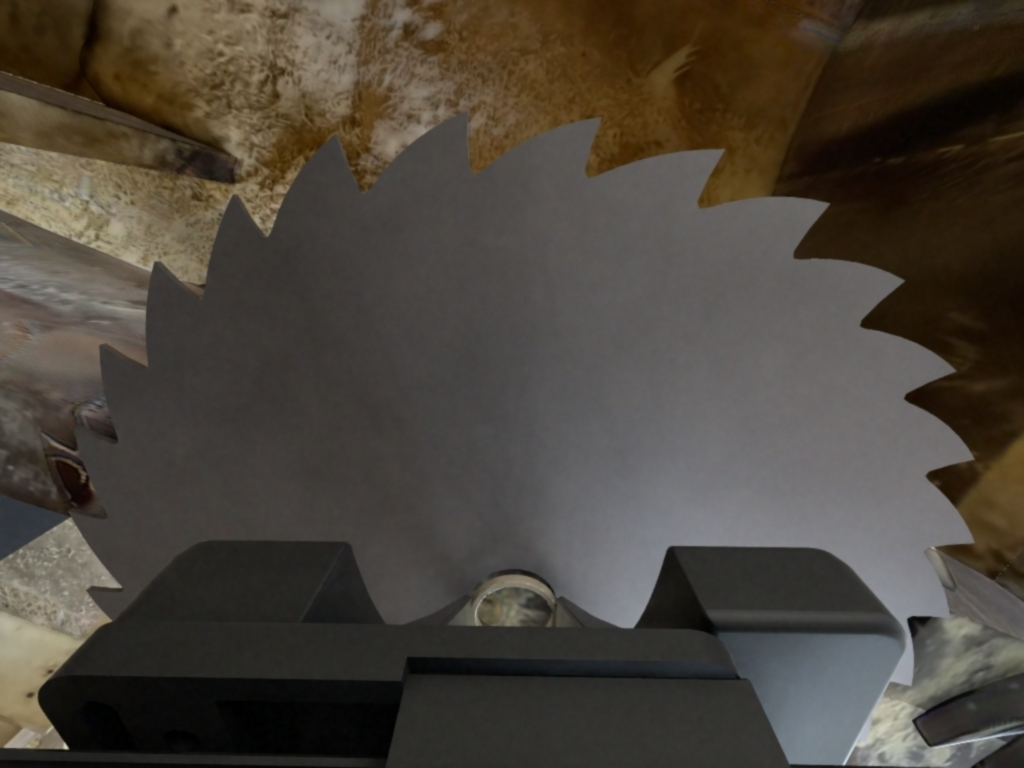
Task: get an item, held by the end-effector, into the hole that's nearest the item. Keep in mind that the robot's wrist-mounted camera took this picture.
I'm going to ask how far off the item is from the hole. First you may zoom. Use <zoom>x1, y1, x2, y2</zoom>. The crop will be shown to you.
<zoom>410, 500, 590, 680</zoom>
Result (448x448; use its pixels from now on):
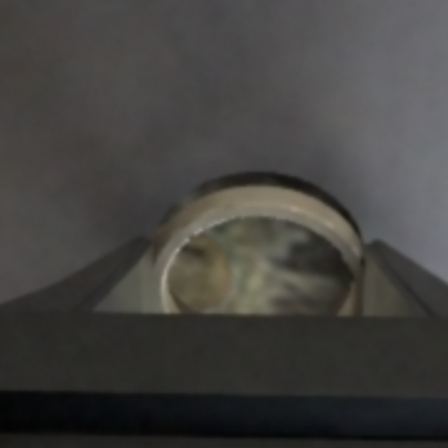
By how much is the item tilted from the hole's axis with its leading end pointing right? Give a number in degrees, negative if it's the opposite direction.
0
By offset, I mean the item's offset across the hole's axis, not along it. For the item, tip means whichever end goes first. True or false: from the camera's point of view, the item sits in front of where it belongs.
True
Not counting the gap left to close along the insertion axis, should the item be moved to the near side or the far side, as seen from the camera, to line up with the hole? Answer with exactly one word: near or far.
far
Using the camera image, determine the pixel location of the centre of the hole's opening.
[258, 258]
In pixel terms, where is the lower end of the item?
[258, 274]
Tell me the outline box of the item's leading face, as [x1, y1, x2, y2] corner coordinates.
[149, 185, 368, 359]
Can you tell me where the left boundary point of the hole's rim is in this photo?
[150, 257]
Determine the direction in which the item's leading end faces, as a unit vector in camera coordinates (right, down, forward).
[0.02, -0.31, 0.95]
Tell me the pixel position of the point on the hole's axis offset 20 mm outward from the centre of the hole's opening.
[256, 384]
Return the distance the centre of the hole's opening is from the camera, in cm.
17.4 cm
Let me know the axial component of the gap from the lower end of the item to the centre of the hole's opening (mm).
4.8
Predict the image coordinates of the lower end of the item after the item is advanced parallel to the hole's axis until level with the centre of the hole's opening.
[259, 247]
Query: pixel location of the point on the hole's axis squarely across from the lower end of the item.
[257, 286]
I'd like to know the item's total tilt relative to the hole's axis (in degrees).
0
